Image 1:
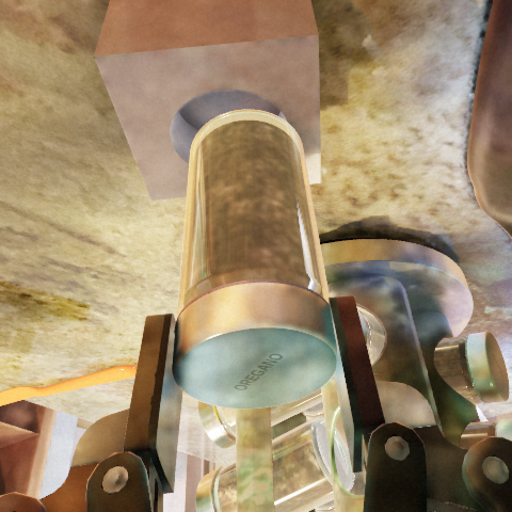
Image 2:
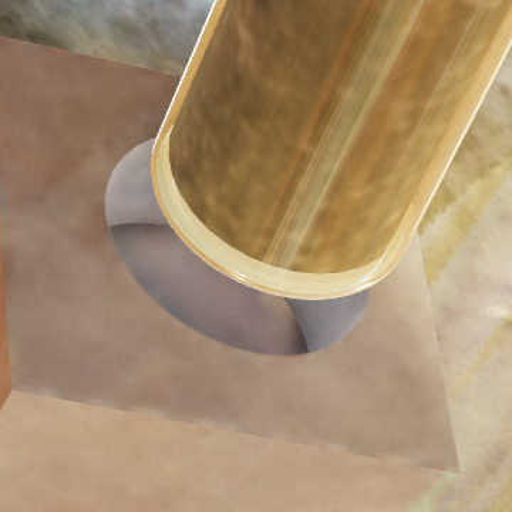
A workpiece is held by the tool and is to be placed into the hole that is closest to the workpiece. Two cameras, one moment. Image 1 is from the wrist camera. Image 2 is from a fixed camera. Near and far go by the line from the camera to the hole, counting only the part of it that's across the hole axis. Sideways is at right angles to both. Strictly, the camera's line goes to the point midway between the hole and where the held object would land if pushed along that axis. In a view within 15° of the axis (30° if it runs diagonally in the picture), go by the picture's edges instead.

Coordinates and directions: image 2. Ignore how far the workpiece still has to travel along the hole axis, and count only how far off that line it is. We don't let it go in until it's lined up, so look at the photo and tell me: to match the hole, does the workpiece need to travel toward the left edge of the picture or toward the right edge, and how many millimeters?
Toward the left edge, 1.9 mm
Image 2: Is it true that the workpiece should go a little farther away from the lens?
No
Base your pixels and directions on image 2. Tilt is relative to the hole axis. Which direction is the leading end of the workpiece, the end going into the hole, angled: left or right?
right
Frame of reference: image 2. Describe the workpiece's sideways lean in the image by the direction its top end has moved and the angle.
Left, 5°
